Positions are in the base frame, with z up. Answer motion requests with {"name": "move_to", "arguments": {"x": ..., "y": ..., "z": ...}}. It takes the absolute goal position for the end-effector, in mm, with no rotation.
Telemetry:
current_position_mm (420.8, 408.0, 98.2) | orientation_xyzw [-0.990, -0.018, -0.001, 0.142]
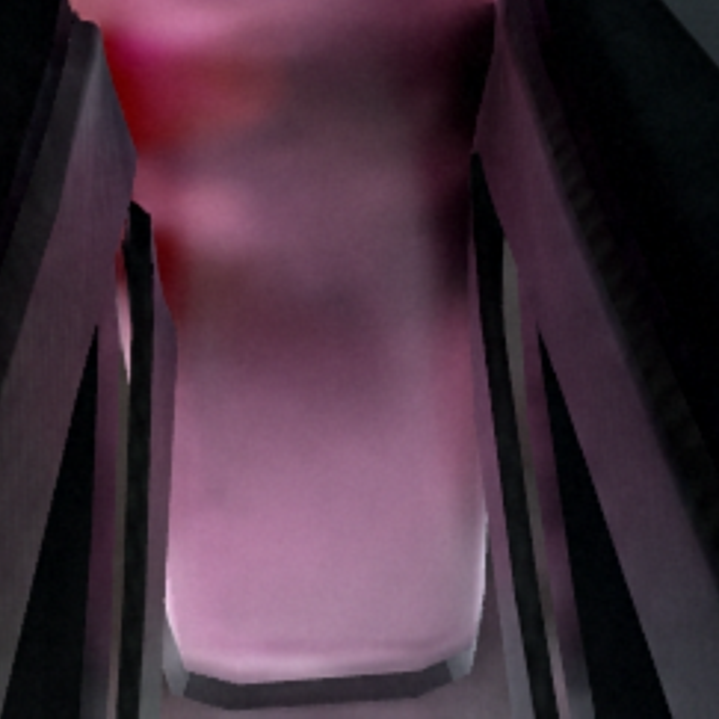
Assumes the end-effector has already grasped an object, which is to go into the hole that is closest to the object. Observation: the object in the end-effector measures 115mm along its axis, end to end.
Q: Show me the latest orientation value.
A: [-0.990, -0.018, -0.001, 0.142]
